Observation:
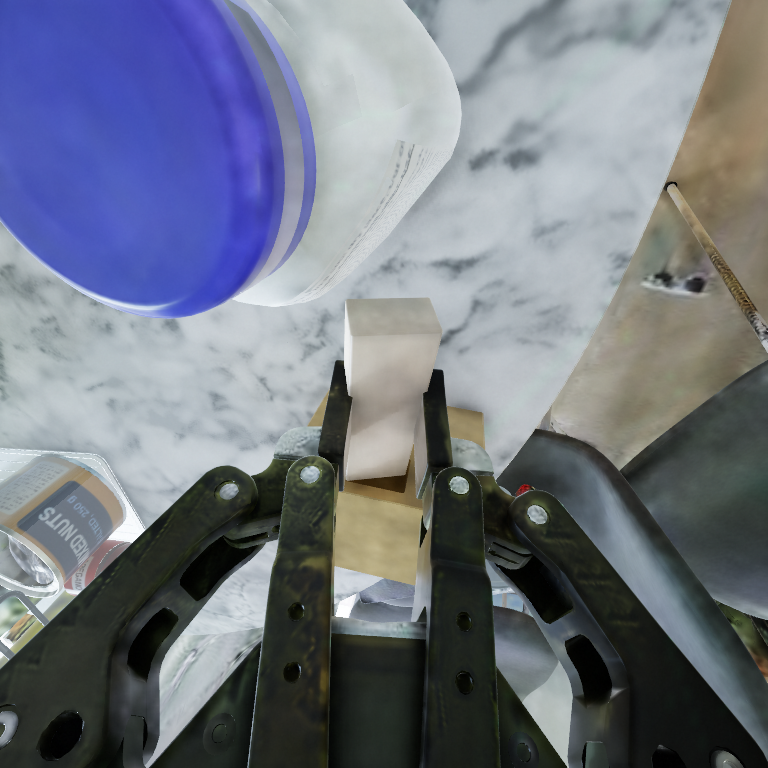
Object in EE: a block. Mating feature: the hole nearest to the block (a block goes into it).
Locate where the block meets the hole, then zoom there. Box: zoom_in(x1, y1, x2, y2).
zoom_in(230, 220, 540, 530)
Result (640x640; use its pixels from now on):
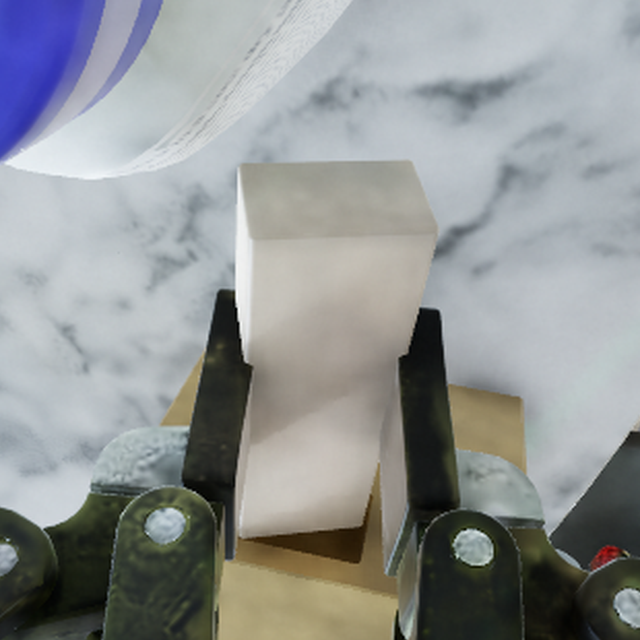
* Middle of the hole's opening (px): x=295, y=512
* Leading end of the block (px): x=296, y=501
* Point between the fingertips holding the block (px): x=323, y=337
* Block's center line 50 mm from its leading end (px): x=318, y=333
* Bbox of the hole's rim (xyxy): [210, 466, 373, 564]
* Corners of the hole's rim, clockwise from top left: x=239, y=466, x=373, y=494, x=360, y=564, x=210, y=532
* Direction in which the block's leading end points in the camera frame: [-0.09, 0.67, 0.74]
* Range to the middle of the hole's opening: 16.7 cm
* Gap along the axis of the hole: 4 mm
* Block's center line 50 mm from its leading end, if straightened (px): x=320, y=281
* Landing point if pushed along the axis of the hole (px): x=294, y=514
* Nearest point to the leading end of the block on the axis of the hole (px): x=297, y=499
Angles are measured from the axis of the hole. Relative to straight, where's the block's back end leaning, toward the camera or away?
It's leaning toward the camera.
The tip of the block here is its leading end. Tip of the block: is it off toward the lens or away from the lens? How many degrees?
Away from the lens, 16°
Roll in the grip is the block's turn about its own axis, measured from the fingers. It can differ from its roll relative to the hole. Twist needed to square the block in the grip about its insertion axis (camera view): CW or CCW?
CW
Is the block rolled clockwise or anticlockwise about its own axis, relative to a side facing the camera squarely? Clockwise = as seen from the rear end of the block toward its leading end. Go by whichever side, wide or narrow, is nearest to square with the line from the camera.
Anticlockwise
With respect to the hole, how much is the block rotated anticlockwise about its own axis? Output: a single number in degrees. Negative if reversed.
21
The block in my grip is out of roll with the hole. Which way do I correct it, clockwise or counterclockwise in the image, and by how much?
Clockwise, by 21°.
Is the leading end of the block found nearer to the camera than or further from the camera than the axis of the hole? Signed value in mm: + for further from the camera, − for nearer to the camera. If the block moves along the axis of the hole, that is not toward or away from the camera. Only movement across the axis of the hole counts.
-1
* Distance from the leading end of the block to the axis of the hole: 1 mm
